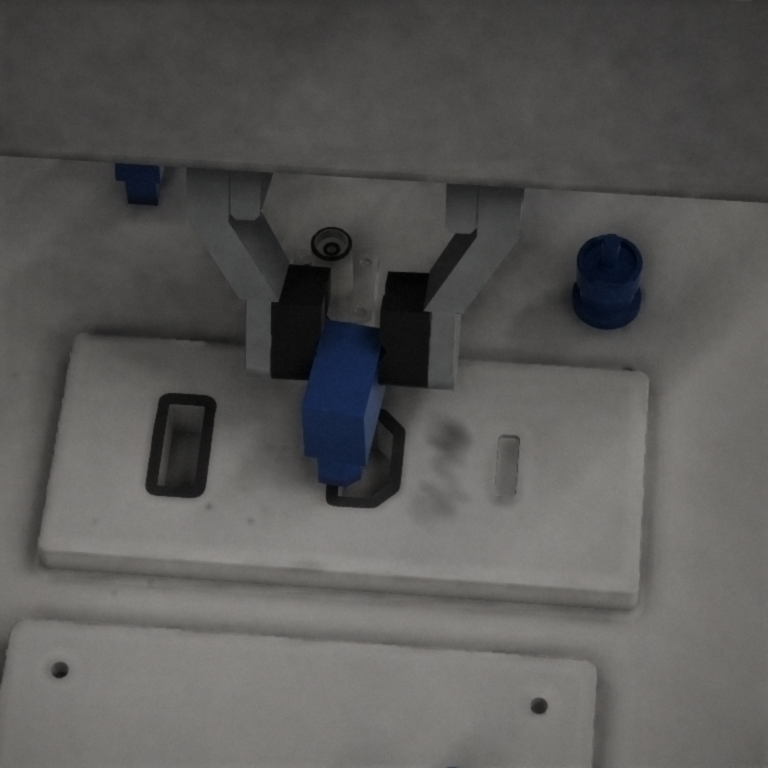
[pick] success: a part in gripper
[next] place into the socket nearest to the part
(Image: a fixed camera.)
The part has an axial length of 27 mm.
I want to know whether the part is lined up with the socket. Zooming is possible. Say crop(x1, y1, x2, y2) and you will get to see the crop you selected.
crop(230, 350, 450, 570)
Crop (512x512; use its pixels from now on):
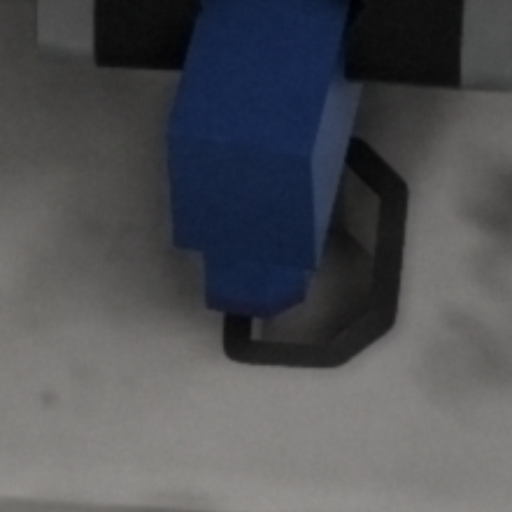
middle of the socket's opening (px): [317, 248]
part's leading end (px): [274, 231]
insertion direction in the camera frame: [0.01, 0.54, 0.84]
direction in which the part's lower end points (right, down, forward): [0.01, 0.59, 0.81]
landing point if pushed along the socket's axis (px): [275, 252]

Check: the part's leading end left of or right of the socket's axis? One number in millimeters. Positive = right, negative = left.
-3.5

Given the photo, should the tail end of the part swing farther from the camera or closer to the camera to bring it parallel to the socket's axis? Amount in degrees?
closer, 3.8°

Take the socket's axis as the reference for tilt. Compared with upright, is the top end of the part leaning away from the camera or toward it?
away
